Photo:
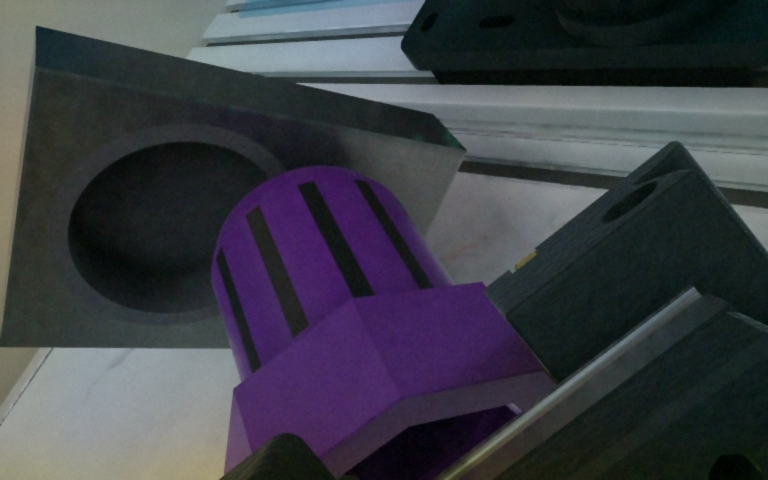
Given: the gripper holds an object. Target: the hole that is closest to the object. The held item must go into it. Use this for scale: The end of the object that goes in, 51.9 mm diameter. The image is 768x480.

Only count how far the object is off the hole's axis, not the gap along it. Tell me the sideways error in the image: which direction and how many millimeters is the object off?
Right, 28.9 mm

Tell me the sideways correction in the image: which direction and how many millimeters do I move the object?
Left, 28.9 mm

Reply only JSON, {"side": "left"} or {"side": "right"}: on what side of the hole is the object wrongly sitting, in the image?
{"side": "right"}

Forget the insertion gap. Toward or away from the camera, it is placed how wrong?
Too far away from the camera

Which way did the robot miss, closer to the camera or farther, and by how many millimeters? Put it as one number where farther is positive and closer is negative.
+7.2 mm

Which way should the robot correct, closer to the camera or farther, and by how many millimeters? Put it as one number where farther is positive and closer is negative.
-7.2 mm

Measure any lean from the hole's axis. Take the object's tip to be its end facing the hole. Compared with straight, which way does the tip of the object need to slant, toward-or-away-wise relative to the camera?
Away from the camera
